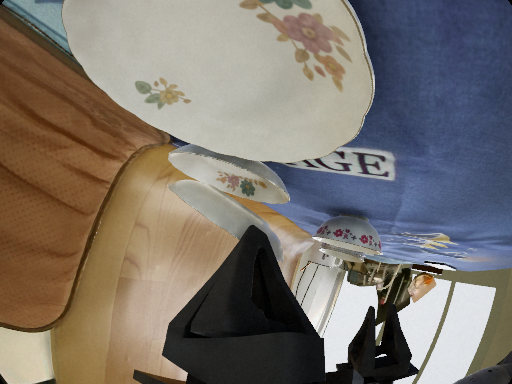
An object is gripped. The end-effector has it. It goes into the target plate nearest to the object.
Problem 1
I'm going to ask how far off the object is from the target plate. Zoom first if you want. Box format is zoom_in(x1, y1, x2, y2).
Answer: zoom_in(100, 40, 350, 290)
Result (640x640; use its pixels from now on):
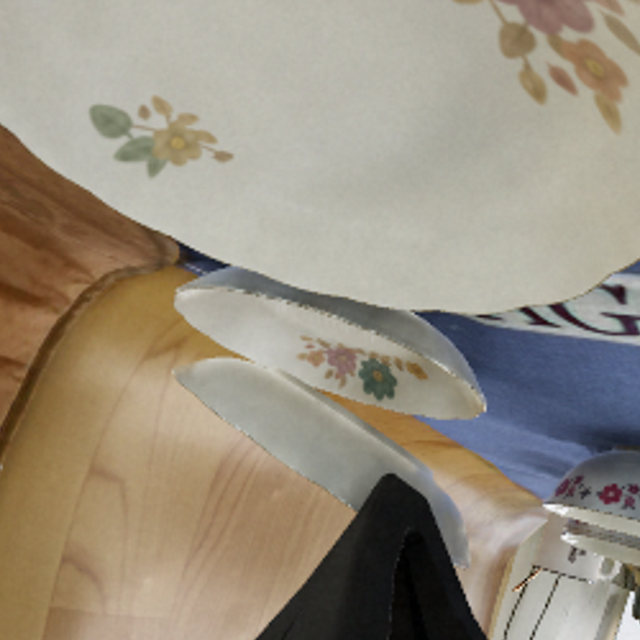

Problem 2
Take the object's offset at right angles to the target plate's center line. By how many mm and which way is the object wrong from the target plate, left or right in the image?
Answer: 15 mm right

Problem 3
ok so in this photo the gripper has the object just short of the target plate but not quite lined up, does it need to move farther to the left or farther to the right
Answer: farther to the left

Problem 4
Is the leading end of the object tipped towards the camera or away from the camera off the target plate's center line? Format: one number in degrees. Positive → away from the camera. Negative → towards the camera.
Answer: -4

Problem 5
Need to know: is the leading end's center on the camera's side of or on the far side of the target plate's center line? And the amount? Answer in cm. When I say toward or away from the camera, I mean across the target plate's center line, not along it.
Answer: Can't tell exactly from this view: probably between 1.6 cm to the camera's side and 0.2 cm to the far side. I'd look again from closer, or from another side.

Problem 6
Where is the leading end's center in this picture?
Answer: (353, 421)

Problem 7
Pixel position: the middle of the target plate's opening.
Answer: (325, 362)

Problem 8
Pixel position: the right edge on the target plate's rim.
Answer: (473, 414)

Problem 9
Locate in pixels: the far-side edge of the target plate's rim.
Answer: (321, 387)

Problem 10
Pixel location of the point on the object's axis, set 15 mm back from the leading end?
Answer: (327, 459)

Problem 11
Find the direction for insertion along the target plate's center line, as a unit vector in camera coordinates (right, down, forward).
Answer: [0.31, -0.93, 0.20]

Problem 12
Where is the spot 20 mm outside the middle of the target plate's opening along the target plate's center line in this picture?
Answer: (306, 416)

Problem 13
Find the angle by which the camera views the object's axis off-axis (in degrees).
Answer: 87

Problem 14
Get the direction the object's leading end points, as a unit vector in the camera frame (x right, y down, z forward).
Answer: [0.54, -0.82, 0.15]

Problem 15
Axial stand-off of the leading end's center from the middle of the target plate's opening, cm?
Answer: 1.7 cm

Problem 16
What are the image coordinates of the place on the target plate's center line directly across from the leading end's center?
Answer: (308, 409)
